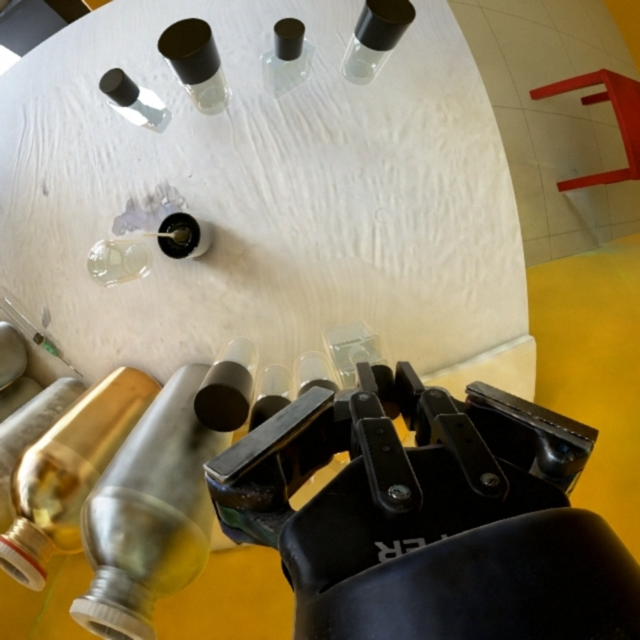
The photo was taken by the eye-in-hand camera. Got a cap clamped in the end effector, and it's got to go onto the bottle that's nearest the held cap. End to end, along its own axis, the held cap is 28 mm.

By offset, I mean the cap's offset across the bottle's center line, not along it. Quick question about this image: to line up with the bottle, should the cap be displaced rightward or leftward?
It should be displaced leftward.
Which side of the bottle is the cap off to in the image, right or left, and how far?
Right, 4.2 mm
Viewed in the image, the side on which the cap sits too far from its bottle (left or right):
Right
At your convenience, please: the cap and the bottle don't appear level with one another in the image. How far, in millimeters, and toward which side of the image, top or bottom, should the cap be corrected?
Toward the top, 1.9 mm
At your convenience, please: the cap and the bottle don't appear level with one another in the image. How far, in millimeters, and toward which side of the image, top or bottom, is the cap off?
Toward the bottom, 1.9 mm
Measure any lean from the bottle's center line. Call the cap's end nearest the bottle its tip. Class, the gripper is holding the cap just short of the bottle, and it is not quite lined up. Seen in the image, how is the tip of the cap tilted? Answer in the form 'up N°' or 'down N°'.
up 22°
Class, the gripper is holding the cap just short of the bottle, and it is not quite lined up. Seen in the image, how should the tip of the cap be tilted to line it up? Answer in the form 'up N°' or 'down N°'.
down 22°
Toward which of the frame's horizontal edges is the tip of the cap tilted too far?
Toward the top edge
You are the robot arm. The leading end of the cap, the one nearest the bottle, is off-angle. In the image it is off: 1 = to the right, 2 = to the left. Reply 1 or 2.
1
